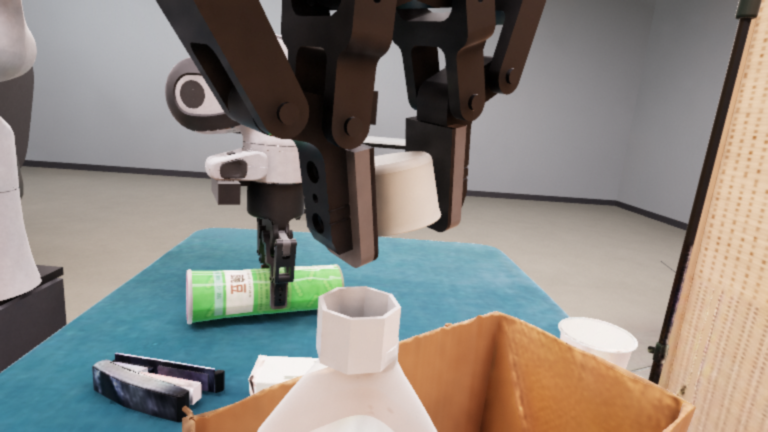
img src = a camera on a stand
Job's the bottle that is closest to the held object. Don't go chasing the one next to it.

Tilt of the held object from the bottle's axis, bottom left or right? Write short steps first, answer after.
Bottom at (393, 221)
20 mm back along its center line: (383, 163)
If it were straight, that would be at (398, 162)
The difference has a component of 15.0 px left
At about 3.05 px/mm, that's 15.0 / 3.05 = 4.9 mm
Its top leans asin(4.9 / 20) = 14° that way, so its bottom points right
So: Right

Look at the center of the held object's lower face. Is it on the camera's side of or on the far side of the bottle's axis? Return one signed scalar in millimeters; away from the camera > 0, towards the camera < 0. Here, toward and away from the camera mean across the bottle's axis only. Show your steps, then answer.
Bottom at (393, 221), bottle at (359, 301)
Gap along the axis ≈ 23.1 mm
Pushed straight on, it lands at (387, 285)
Its miss has a component of 17.8 px away from the camera
Scale that way ≈ 1.16 px/mm
Offset = 17.8 / 1.16 = 15.3 mm
So: 15.3

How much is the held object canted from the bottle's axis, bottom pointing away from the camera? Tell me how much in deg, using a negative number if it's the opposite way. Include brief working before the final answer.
If it were straight, the held object would be seen about 77° from end-on
It's seen about 75° from end-on
Its top leans 77 - 75 = 2° towards the camera, so its bottom points away from the camera
So: 2

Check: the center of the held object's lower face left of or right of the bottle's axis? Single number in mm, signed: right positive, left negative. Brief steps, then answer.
Bottom at (393, 221), bottle at (359, 301)
Gap along the axis ≈ 23.1 mm
Pushed straight on, it lands at (387, 285)
Its miss has a component of 26.9 px right
Scale that way ≈ 3.0 px/mm
Offset = 26.9 / 3.0 = 9.0 mm
So: 9.0

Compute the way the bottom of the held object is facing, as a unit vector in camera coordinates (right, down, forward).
[0.16, 0.96, 0.24]
